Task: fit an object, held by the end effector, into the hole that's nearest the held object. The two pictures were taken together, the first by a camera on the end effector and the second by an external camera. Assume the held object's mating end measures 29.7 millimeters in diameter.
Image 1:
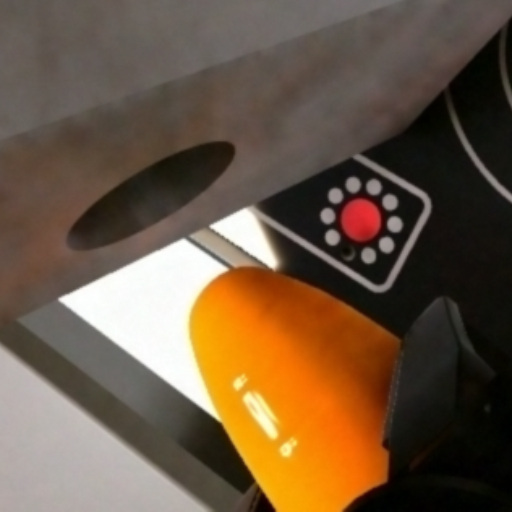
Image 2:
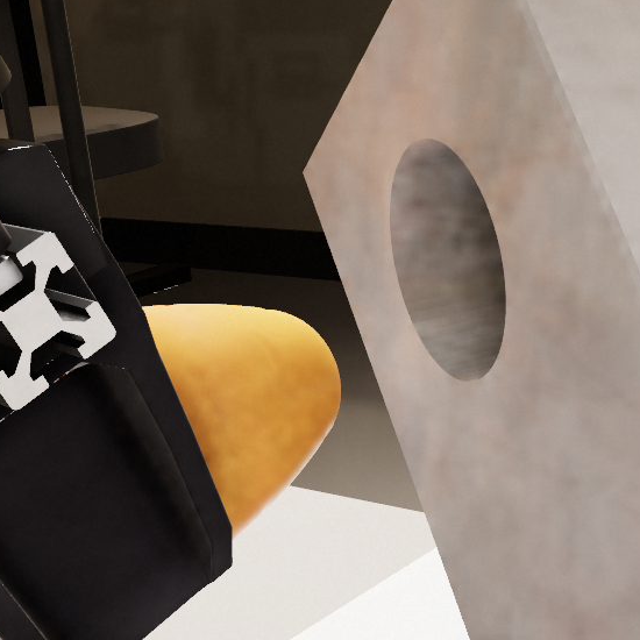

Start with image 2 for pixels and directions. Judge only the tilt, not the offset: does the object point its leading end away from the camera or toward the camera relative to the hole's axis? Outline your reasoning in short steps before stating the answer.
Leading end at (323, 361)
10 mm back along its center line: (256, 391)
If it were straight, that would be at (248, 379)
The difference has a component of 3.3 px toward the camera
At about 2.45 px/mm, that's 3.3 / 2.45 = 1.3 mm
Its tail end leans asin(1.3 / 10) = 7° that way, so its leading end points away from the camera
=> Away

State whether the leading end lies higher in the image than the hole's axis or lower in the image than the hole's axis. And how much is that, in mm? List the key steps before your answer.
Leading end at (323, 361), hole at (444, 261)
Gap along the axis ≈ 14.9 mm
Pushed straight in, it lands at (428, 336)
Its miss has a component of 70.1 px down in the image
Scale that way ≈ 7.81 px/mm
Offset = 70.1 / 7.81 = 9.0 mm
=> Lower, 9.0 mm

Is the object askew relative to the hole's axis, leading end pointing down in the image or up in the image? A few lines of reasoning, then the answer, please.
Leading end at (323, 361)
10 mm back along its center line: (256, 391)
If it were straight, that would be at (248, 379)
The difference has a component of 13.1 px down in the image
At about 8.15 px/mm, that's 13.1 / 8.15 = 1.6 mm
Its tail end leans asin(1.6 / 10) = 9° that way, so its leading end points up in the image
=> Up

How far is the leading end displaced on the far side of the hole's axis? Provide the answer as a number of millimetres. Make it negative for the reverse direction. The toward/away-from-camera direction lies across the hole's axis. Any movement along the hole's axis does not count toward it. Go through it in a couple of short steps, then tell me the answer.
Image 2: leading end at (323, 361), hole at (444, 261)
Image 1: leading end at (208, 284), hole at (154, 197)
Let g be the gap along the axis, d the offset away from image 2's camera, and s the offset downward in image 2
s ≈ 9.0 mm
In image 2 it looks 17.4 mm out along the axis: 0.9 g + 0.43 d - 0.01 s = 17.4
In image 1 it looks 0.0 mm across the axis (right is positive): -0.68 d + 0.73 s = 0.0
Solving: g = 14.8 mm, d = 9.7 mm
=> +9.7
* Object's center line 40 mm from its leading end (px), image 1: (371, 452)
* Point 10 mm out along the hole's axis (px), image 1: (185, 247)
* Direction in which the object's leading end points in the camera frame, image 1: [-0.71, -0.69, 0.13]
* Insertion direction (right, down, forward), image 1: [-0.55, -0.81, 0.19]
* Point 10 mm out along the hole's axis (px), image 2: (371, 276)
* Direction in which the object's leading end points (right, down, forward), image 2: [0.74, -0.34, 0.58]
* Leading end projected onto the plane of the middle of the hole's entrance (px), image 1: (165, 214)

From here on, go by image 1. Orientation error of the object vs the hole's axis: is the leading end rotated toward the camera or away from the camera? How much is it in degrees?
Toward, 1°

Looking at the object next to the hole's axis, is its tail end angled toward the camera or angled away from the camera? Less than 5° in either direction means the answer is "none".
none

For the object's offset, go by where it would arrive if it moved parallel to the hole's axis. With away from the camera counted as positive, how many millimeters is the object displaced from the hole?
13.1 mm

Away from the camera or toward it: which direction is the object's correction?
Toward the camera.
